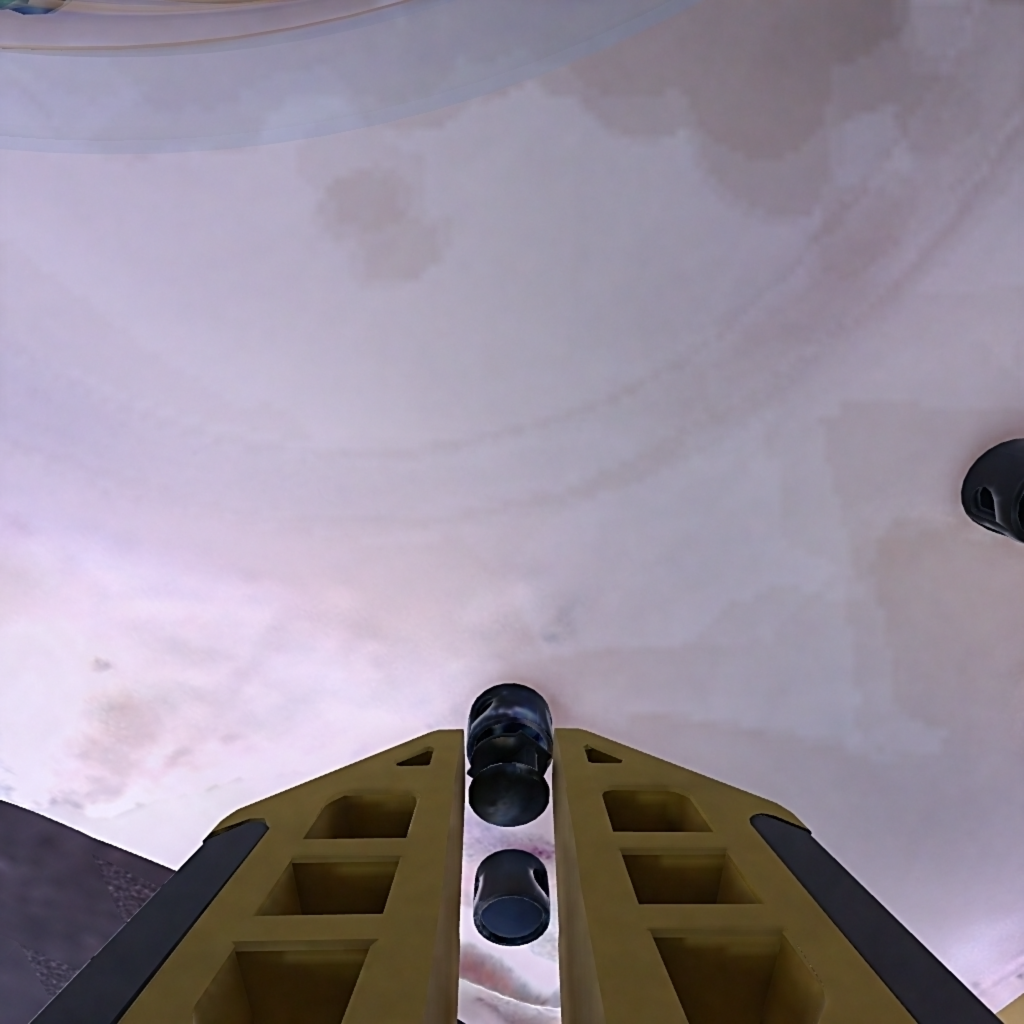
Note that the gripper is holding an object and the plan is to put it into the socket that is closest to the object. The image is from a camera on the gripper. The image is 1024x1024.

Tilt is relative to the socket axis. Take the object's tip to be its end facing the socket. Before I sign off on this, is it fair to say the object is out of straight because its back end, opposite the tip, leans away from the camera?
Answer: Yes
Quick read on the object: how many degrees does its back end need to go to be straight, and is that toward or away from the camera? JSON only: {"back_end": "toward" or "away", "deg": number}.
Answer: {"back_end": "toward", "deg": 5}
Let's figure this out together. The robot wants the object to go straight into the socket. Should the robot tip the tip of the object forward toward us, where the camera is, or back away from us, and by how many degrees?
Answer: Back away from us, 5 degrees.
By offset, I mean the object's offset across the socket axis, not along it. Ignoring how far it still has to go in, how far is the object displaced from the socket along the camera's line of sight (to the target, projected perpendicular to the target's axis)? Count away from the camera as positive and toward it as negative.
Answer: -3.1 mm
